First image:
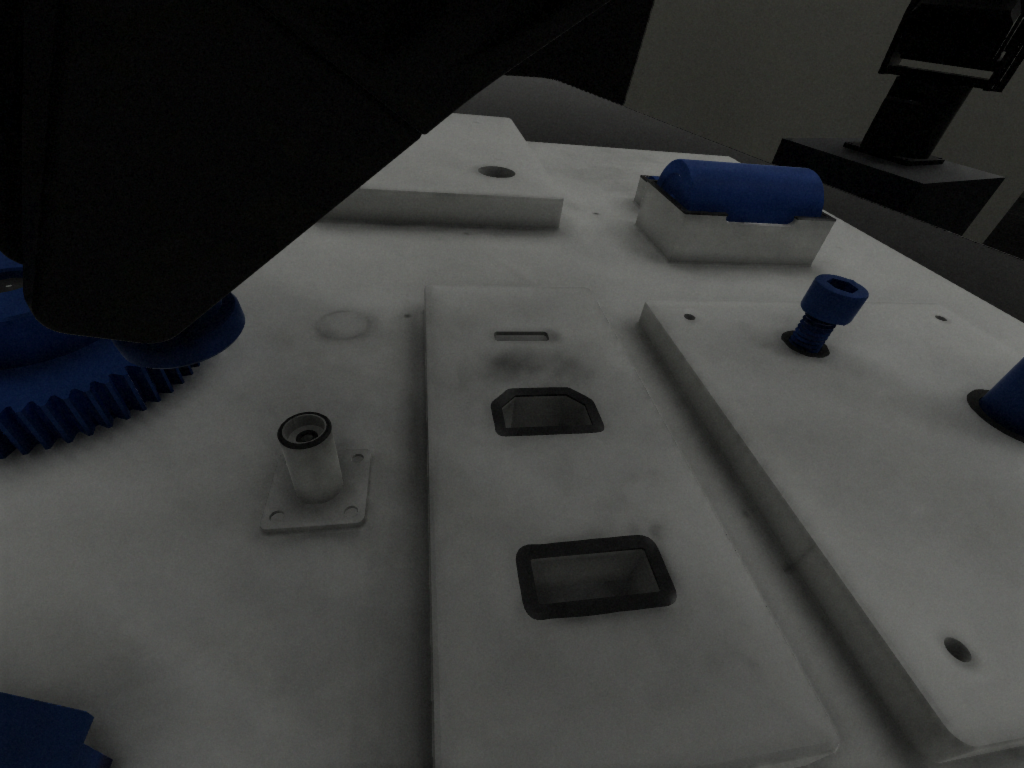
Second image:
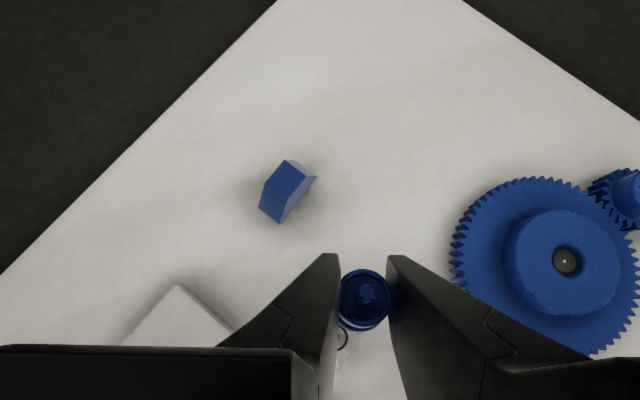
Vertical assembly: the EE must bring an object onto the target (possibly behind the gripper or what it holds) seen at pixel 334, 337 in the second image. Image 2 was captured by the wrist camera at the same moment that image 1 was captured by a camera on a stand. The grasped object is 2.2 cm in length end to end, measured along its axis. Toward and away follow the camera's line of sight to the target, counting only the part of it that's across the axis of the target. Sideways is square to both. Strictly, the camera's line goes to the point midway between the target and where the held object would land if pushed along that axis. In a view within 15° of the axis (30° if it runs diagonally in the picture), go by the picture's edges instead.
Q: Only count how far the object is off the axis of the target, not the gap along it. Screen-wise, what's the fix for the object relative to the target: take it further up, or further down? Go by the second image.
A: Take it further down on the screen.
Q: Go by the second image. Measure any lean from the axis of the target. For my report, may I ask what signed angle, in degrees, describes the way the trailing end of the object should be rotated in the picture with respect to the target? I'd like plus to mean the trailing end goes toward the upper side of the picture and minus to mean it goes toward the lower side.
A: -5.8°
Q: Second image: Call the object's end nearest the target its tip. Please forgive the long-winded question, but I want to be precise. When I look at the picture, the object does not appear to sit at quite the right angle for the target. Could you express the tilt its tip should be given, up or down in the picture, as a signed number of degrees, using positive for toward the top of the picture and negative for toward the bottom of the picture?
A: +5.8°
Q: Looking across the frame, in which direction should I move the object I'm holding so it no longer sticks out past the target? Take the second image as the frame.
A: To the left.
